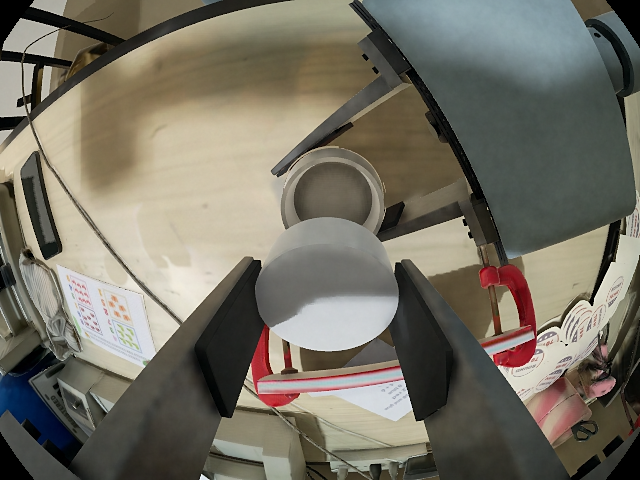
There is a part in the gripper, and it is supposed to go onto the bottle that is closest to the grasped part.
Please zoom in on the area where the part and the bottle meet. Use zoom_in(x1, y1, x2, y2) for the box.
zoom_in(160, 40, 500, 380)
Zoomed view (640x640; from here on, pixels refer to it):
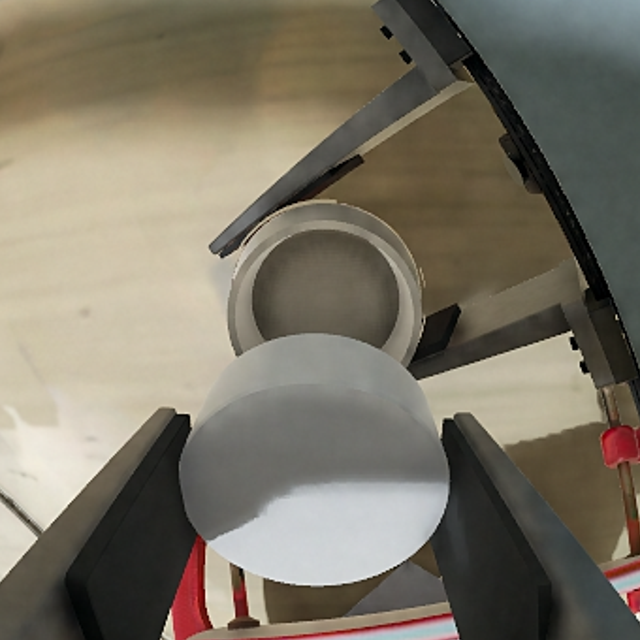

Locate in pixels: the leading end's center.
(315, 443)

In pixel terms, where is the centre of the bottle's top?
(324, 319)

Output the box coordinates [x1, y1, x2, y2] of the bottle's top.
[226, 220, 422, 412]

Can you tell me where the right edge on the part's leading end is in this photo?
(431, 447)

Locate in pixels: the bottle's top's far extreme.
(319, 412)

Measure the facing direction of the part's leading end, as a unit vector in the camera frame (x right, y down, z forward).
[0.05, -0.46, 0.88]

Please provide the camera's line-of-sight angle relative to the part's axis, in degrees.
36°

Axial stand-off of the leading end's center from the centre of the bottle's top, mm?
Hard to tell when looking along the axis: probably 12 to 24 mm. A look from the side would settle it.

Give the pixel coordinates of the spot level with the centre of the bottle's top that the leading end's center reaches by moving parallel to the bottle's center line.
(317, 416)

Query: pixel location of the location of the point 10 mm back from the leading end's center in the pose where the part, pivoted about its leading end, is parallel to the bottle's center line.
(314, 465)

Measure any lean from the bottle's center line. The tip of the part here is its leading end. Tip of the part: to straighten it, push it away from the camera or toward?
Away

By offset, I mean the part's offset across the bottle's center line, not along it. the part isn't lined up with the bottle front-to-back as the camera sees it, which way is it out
back, away from the camera

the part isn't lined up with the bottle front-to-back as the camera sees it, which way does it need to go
forward, toward the camera
